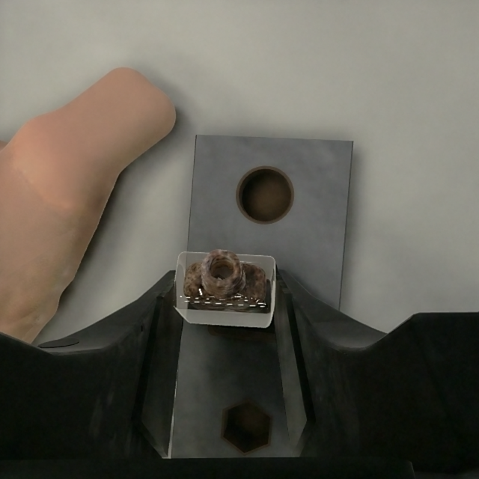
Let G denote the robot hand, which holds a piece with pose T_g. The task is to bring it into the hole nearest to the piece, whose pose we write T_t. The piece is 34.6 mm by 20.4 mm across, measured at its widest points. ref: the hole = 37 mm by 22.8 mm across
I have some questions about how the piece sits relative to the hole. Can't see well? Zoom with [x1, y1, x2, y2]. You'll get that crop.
[130, 240, 330, 440]
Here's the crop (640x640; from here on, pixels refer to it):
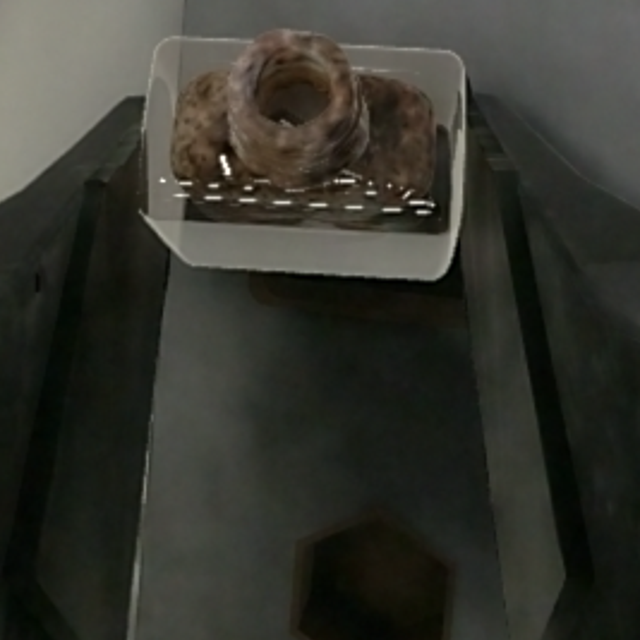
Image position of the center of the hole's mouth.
(401, 228)
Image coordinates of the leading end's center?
(318, 196)
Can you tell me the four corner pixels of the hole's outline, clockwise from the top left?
(274, 131), (545, 157), (532, 327), (261, 296)
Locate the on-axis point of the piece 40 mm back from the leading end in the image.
(295, 103)
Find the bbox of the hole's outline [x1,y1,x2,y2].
[261, 131, 545, 327]
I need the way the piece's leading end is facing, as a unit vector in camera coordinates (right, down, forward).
[0.03, 0.38, 0.92]
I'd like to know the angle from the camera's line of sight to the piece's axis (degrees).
13 deg
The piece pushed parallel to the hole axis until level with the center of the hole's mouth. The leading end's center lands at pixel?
(328, 186)
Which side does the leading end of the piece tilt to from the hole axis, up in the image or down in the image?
down
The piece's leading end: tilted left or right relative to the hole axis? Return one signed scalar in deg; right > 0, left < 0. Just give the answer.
-6
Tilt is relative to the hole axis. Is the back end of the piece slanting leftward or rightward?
It slants rightward.
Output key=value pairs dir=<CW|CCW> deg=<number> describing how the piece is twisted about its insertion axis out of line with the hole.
dir=CCW deg=3
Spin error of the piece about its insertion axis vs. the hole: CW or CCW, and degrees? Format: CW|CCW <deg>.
CCW 3
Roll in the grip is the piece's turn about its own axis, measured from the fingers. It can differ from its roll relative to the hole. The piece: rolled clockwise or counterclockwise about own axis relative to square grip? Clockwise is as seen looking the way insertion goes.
clockwise
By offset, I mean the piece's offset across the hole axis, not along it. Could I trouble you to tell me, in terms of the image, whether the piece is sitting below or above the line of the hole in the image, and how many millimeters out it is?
Above, 5 mm
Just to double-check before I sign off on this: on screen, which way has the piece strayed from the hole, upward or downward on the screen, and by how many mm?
Upward, 5 mm
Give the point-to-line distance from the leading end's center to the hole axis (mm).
11 mm
